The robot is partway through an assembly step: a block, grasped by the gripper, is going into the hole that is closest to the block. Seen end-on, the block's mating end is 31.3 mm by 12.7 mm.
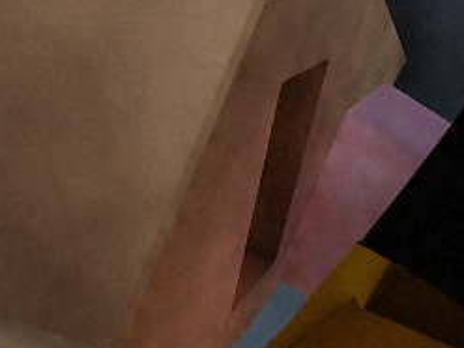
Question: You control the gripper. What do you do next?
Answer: Tilt the block's back end 10 deg up in the image, pivoting on its leading end. Twist it 7 deg clockwise, as seen from its back end. Move the block 2.9 mm down in the image and 5.9 mm towards the camera. Then slide it straight in.

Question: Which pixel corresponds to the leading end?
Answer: (325, 185)

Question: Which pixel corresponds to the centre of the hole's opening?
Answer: (278, 190)

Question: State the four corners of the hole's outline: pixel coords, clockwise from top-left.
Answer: (281, 83), (331, 50), (275, 260), (227, 320)

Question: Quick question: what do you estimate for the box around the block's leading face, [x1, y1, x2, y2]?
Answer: [270, 74, 387, 284]

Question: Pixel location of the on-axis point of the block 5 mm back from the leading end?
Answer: (357, 205)

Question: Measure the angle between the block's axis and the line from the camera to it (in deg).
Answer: 78 deg

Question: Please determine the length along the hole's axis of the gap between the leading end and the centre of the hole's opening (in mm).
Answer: 3.9 mm

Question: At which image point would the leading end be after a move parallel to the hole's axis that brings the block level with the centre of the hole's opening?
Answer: (297, 173)
